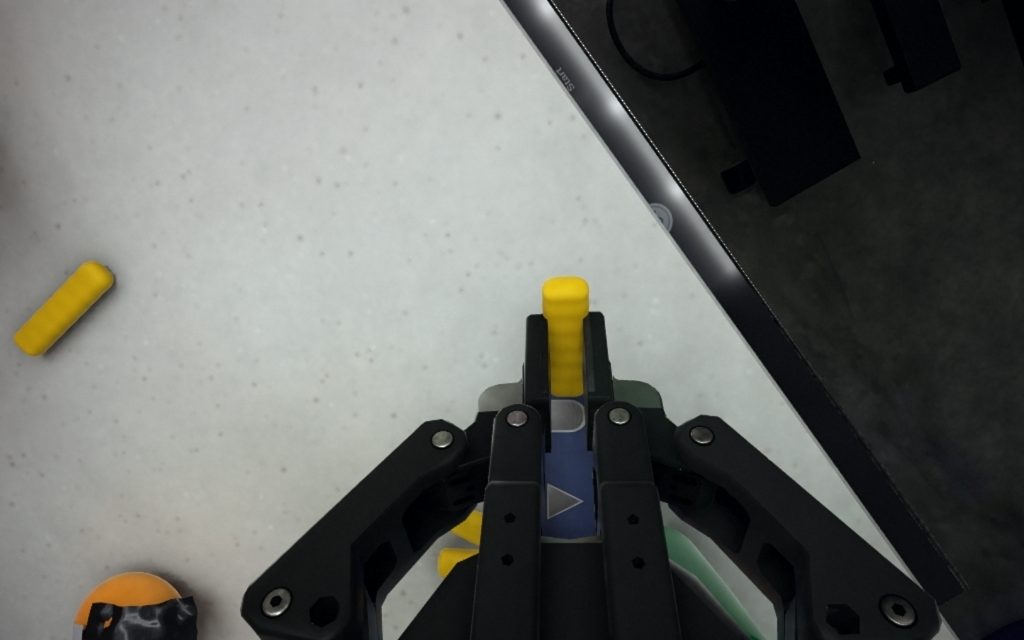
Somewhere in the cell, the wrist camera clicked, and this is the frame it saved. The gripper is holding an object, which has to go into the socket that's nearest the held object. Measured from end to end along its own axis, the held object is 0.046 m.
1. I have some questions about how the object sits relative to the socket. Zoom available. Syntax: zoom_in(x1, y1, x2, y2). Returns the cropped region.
zoom_in(500, 230, 740, 470)
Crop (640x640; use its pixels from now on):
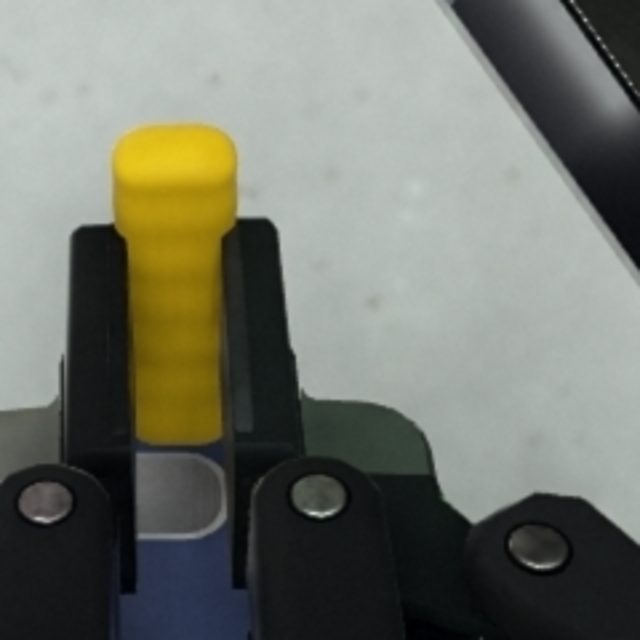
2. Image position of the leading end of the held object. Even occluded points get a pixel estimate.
(178, 428)
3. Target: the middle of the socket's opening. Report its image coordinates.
(154, 494)
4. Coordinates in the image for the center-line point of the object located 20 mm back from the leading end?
(177, 311)
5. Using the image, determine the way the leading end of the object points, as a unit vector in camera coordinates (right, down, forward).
[0.07, 0.76, 0.65]
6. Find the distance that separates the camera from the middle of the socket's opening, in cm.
21.4 cm
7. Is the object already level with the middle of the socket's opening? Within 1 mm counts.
No
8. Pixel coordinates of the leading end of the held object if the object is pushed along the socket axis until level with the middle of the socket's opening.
(177, 482)
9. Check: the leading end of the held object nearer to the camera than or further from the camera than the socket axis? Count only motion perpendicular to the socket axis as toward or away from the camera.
Further
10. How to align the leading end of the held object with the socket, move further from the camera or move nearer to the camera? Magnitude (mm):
2.2 mm nearer
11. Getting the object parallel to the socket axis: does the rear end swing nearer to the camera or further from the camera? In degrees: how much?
0.3° further
